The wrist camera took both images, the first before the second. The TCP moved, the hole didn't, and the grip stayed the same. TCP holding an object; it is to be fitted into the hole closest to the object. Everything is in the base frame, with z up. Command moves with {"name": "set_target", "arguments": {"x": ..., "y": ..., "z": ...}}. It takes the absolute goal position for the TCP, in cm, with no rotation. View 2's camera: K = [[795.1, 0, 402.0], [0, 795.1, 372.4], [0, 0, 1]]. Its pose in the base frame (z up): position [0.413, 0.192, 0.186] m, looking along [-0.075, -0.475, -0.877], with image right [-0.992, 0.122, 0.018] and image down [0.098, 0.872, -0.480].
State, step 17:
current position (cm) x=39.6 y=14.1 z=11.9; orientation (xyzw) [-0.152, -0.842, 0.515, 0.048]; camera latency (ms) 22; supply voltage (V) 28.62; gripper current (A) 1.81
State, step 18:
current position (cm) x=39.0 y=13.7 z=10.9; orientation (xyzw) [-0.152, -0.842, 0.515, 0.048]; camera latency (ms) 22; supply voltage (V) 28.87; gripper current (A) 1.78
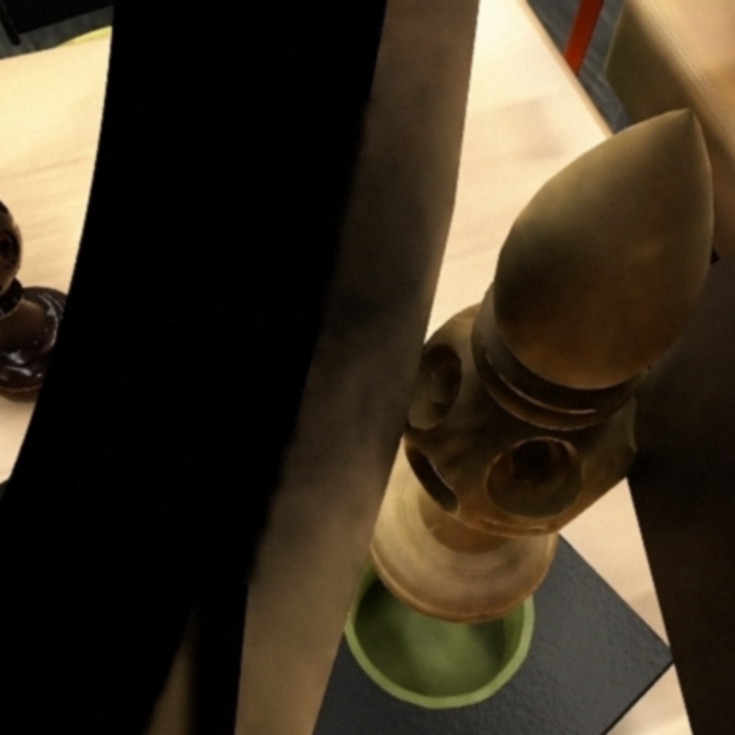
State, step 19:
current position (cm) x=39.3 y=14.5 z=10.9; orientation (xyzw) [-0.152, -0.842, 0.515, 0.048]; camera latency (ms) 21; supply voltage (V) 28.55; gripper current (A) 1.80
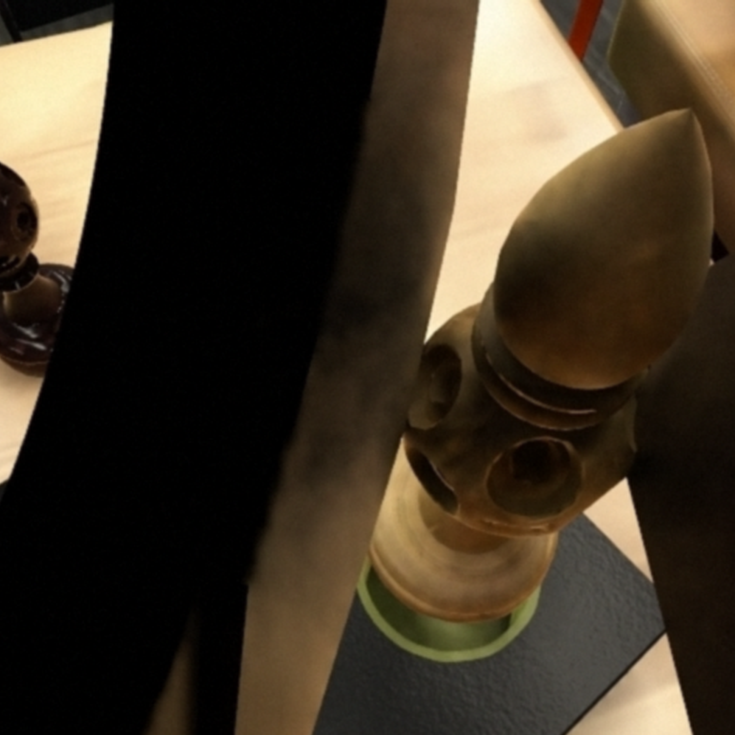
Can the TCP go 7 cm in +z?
{"name": "set_target", "arguments": {"x": 39.3, "y": 14.5, "z": 17.9}}
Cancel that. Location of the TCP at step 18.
x=39.0 y=13.7 z=10.9
